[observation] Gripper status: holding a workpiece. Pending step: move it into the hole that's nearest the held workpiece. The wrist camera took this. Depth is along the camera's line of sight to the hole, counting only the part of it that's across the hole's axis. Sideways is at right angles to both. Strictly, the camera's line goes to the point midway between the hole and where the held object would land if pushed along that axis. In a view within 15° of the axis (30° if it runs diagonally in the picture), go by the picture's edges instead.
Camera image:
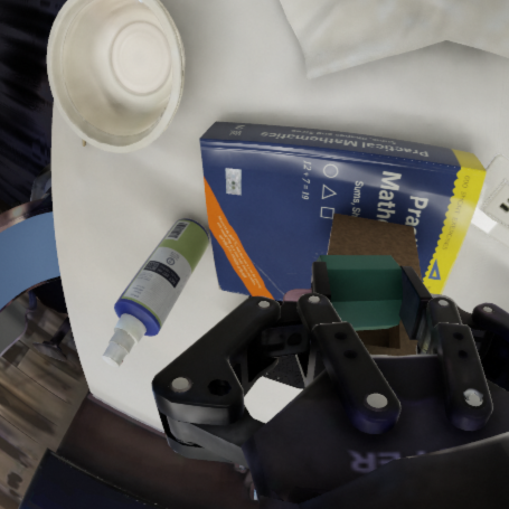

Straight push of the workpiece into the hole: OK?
Not yet. Swing the workpiece's back end 6.1° right and 15.2° closer to the camera, pivoting on its leading end. Turn it 15.2° clockwise, as seen from its back end. Move the workpiece 8.2 mm right and 16.4 mm farther from the camera. Then guide it straight in.
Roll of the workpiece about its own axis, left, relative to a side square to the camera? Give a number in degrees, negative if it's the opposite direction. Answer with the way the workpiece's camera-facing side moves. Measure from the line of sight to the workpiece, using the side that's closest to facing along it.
-20.6
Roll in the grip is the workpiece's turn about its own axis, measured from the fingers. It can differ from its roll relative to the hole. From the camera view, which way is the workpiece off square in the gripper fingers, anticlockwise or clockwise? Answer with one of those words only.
anticlockwise
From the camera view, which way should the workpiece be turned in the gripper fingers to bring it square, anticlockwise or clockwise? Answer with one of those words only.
clockwise
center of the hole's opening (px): x=366, y=317
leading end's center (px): x=350, y=322
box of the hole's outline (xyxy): [329, 289, 400, 349]
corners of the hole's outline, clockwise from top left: x=335, y=289, x=398, y=298, x=400, y=349, x=329, y=339
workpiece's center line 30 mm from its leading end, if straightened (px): x=361, y=285
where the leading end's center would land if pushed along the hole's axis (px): x=346, y=333
